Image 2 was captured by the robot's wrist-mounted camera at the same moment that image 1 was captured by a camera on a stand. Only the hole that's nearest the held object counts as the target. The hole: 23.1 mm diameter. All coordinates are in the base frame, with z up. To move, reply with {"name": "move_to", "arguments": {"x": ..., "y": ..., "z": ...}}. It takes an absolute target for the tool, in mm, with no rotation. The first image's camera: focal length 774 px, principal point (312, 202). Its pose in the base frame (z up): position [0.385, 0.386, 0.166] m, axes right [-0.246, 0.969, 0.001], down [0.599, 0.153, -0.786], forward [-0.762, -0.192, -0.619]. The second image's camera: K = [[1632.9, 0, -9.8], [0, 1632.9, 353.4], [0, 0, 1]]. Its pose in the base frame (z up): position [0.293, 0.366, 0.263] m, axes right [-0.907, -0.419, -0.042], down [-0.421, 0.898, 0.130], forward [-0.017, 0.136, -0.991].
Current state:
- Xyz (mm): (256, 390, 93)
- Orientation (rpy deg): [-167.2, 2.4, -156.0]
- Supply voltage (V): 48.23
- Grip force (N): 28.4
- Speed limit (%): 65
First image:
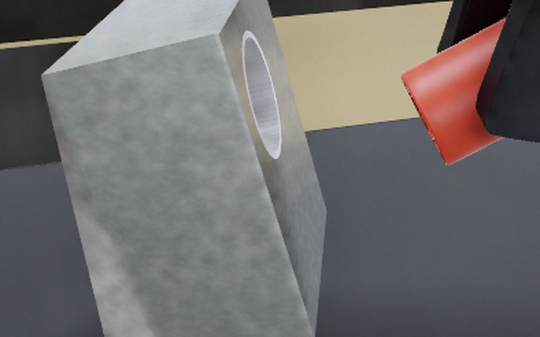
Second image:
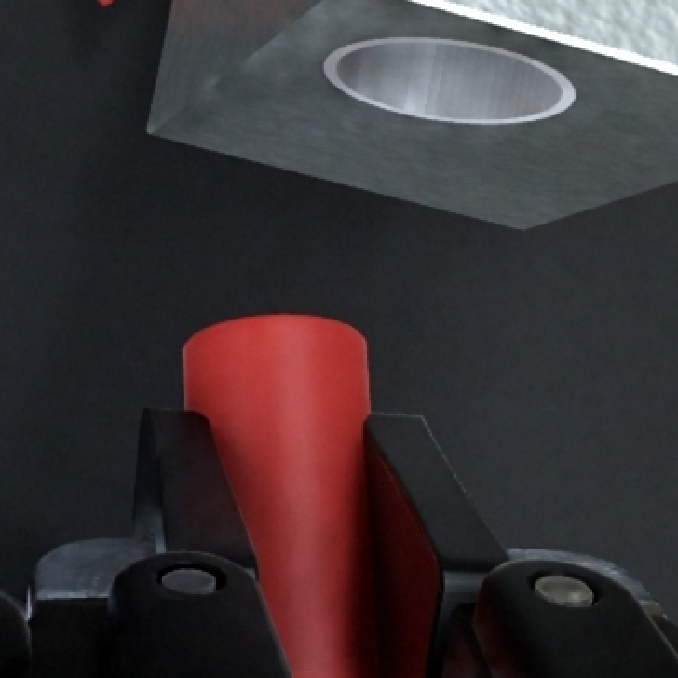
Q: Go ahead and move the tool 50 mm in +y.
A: {"name": "move_to", "arguments": {"x": 256, "y": 440, "z": 93}}
